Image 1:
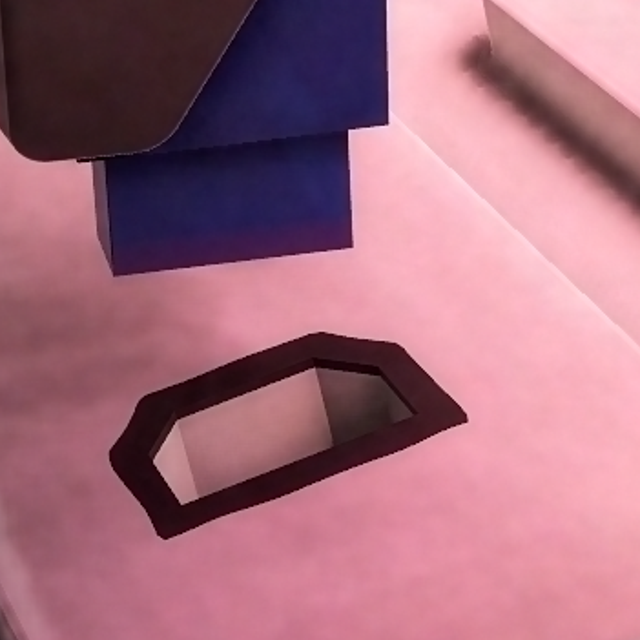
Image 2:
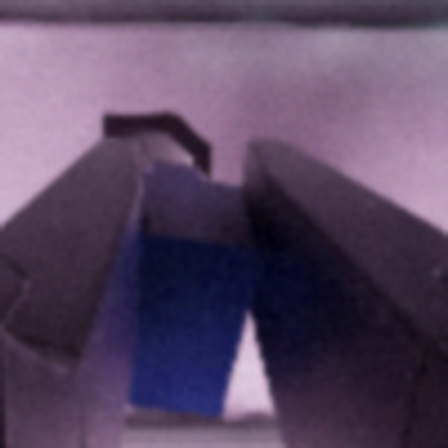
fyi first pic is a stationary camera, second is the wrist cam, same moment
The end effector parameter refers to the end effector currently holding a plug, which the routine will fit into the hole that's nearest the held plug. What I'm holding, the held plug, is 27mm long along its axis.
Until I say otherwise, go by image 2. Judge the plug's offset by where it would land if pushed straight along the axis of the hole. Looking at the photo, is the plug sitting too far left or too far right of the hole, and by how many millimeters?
Too far right, 2 mm
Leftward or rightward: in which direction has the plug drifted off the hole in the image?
Rightward
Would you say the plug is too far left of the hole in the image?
No
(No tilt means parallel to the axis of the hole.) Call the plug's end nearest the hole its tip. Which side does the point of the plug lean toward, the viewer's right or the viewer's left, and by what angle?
The viewer's left, 2°
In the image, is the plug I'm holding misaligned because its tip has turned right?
No
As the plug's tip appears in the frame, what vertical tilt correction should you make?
Tip tilted down
